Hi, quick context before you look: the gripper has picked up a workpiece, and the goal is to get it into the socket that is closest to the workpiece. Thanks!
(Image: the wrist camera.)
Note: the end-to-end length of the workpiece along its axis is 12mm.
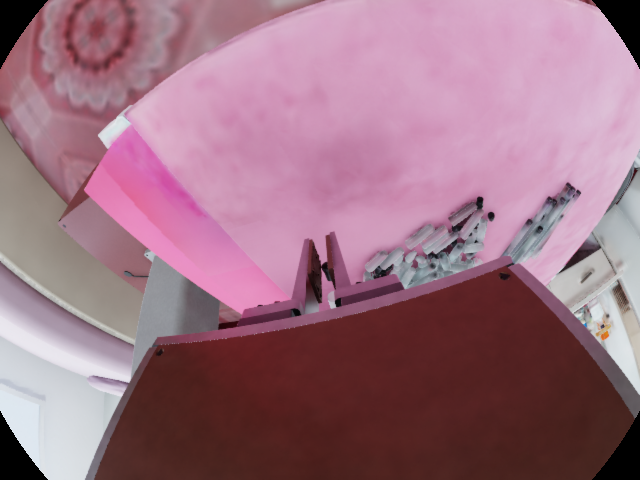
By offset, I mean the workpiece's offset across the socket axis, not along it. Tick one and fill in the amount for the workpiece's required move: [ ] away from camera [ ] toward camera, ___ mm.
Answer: Toward camera, 2.7 mm
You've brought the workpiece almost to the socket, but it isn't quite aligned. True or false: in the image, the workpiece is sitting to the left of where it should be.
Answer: False
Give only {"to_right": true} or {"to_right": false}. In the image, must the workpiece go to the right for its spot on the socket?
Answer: {"to_right": false}
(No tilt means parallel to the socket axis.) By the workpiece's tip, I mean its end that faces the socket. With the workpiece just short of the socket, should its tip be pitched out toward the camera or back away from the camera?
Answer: Back away from the camera
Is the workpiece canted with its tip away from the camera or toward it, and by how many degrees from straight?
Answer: Tip toward the camera, 22°
